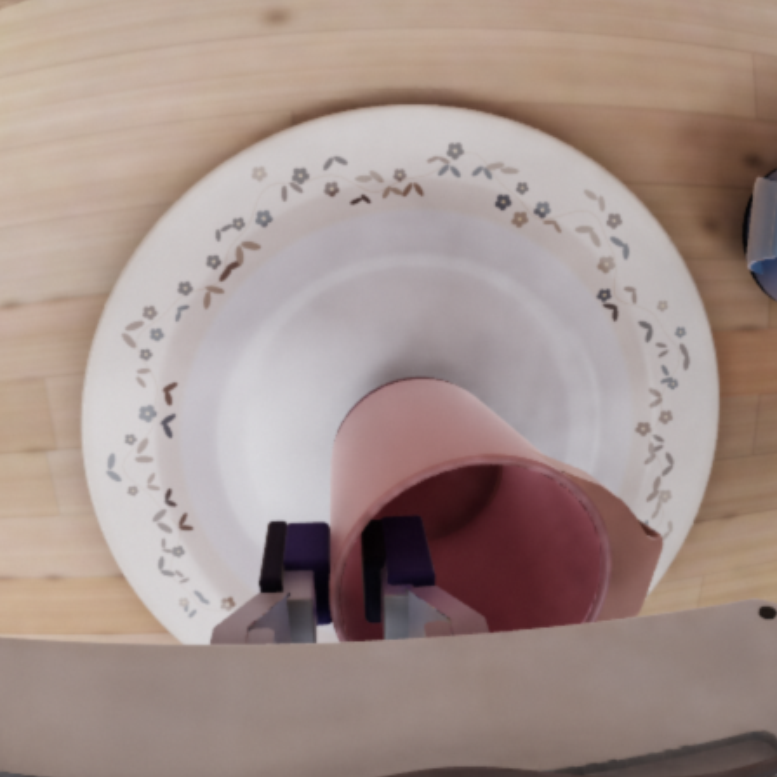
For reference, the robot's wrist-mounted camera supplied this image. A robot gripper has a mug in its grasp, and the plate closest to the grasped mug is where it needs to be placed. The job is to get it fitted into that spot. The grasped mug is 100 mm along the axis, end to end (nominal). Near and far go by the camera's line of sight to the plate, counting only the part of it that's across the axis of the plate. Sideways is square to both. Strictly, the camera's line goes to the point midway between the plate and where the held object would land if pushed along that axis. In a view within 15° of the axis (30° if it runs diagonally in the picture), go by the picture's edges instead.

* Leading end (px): (416,459)
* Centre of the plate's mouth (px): (418,459)
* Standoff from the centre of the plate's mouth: 6.4 mm
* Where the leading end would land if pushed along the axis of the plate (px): (414,453)
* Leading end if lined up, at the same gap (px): (420,465)
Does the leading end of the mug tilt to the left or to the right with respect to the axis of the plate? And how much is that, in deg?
1.3 degrees left
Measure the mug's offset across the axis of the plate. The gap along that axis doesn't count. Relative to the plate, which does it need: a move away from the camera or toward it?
away
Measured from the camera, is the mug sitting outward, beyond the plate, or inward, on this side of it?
Inward
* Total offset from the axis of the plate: 3.0 mm
